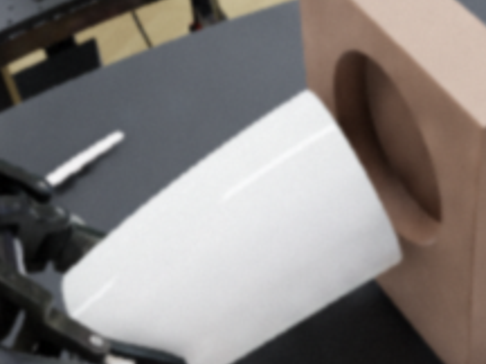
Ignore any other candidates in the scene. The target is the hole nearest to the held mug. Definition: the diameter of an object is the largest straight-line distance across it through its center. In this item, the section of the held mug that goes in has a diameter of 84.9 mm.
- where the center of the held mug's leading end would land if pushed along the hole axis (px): (369, 168)
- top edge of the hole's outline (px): (341, 54)
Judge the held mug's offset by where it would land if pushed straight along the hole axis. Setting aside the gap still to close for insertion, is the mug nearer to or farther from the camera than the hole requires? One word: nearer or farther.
farther
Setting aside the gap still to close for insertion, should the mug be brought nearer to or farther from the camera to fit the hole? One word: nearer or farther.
nearer
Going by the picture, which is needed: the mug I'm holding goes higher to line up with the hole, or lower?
higher
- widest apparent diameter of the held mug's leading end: 195 px
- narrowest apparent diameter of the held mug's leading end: 25 px
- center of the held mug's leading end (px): (352, 176)
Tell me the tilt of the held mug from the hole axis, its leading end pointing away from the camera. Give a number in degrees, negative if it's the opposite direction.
-10
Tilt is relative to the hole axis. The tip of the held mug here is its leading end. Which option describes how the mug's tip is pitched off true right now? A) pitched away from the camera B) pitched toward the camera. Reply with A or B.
B
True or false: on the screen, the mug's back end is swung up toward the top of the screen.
False
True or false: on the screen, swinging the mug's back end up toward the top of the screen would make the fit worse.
False
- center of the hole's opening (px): (382, 150)
